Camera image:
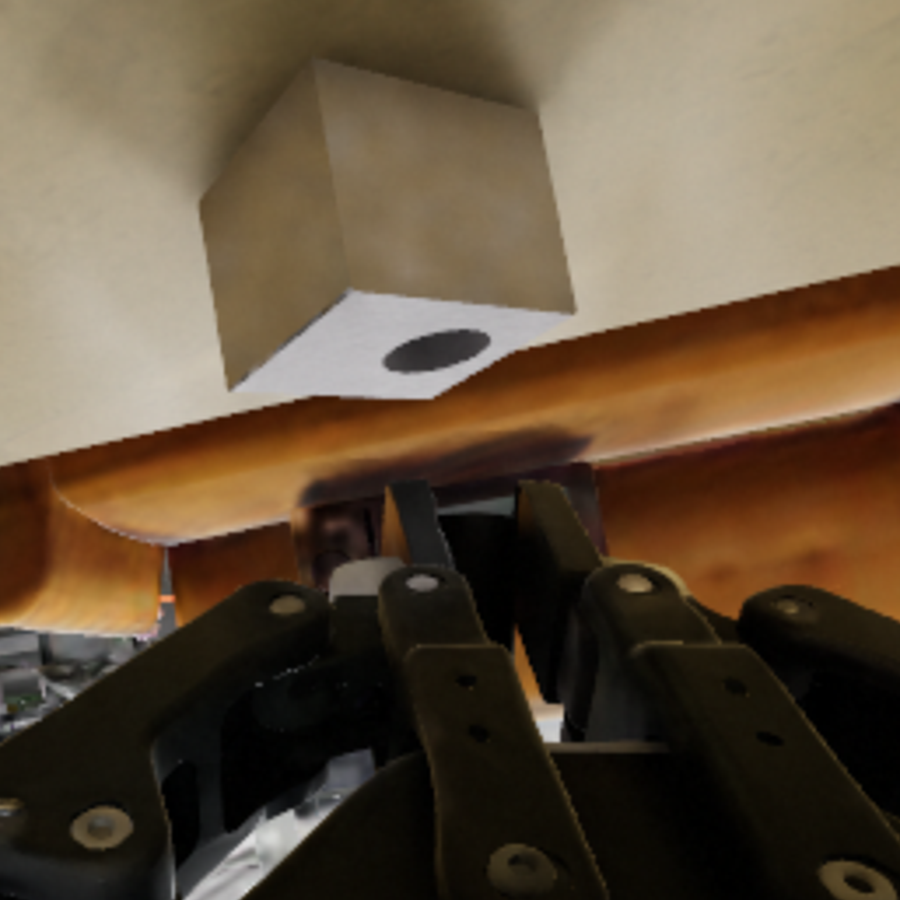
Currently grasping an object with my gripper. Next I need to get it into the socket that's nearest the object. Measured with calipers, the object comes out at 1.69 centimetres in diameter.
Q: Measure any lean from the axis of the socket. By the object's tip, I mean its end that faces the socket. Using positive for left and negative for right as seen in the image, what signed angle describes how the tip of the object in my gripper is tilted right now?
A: -10°

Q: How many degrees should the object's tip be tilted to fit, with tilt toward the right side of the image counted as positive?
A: -10°
